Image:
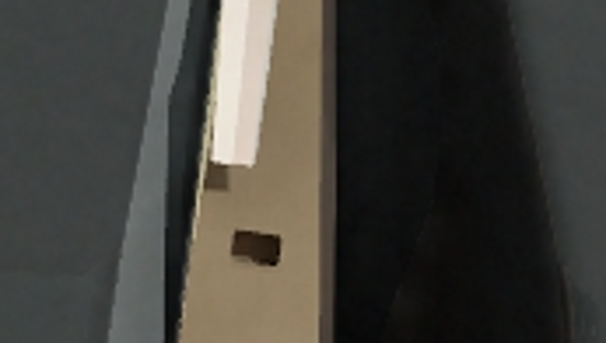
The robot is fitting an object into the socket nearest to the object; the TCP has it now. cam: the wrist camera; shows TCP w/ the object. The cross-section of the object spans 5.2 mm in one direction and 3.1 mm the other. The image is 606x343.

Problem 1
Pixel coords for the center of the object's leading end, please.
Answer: (234, 153)

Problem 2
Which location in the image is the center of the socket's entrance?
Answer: (255, 248)

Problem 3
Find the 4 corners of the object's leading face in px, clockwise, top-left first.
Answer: (216, 137), (258, 145), (253, 168), (211, 160)

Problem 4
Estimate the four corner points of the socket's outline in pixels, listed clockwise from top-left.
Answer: (233, 228), (282, 236), (278, 267), (229, 260)

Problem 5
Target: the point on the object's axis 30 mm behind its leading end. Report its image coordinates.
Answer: (245, 51)

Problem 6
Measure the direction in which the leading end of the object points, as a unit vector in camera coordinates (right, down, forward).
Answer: [0.05, 0.41, 0.91]

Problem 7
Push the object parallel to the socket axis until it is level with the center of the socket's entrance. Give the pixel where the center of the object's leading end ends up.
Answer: (229, 187)

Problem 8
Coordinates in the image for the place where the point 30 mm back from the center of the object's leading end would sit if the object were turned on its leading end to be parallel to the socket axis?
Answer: (246, 65)

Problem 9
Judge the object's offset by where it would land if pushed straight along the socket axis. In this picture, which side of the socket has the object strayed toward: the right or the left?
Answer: It has strayed toward the left.

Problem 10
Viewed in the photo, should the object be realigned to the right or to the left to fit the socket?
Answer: Right

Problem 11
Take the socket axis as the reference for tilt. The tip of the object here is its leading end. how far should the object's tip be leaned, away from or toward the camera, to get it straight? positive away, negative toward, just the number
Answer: +3°

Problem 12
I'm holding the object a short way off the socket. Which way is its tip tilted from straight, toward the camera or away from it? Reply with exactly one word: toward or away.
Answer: toward

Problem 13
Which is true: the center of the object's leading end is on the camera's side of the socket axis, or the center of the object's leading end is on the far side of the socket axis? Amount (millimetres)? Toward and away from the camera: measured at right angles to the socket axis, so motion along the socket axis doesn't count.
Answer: Far side, 7.4 mm

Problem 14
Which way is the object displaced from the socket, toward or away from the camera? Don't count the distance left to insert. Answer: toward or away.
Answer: away

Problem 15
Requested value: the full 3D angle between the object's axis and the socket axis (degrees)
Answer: 3 degrees
